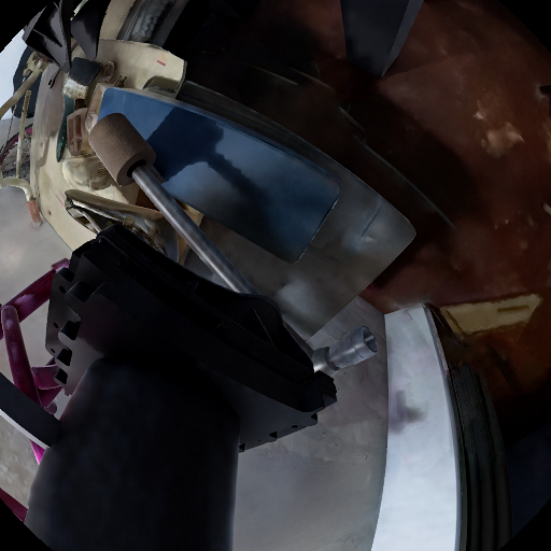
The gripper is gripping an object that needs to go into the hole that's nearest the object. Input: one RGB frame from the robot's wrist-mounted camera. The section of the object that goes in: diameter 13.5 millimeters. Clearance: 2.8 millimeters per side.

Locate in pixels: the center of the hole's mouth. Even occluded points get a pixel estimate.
(136, 168)

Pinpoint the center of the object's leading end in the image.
(138, 171)

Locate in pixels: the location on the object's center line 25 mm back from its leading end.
(154, 190)

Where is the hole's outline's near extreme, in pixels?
(133, 163)

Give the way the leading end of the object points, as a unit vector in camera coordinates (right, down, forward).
[-0.68, -0.73, -0.05]

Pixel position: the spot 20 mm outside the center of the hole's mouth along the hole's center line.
(150, 185)

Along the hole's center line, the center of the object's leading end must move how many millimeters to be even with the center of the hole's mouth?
2 mm

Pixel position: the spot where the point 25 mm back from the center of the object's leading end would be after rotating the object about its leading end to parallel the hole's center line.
(155, 192)

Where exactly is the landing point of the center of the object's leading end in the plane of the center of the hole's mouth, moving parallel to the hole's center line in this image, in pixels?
(137, 169)

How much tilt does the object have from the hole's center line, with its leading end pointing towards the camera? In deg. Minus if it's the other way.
-9

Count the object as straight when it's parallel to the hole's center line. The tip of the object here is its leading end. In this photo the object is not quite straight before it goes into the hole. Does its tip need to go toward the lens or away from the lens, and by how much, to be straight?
Toward the lens, 9°
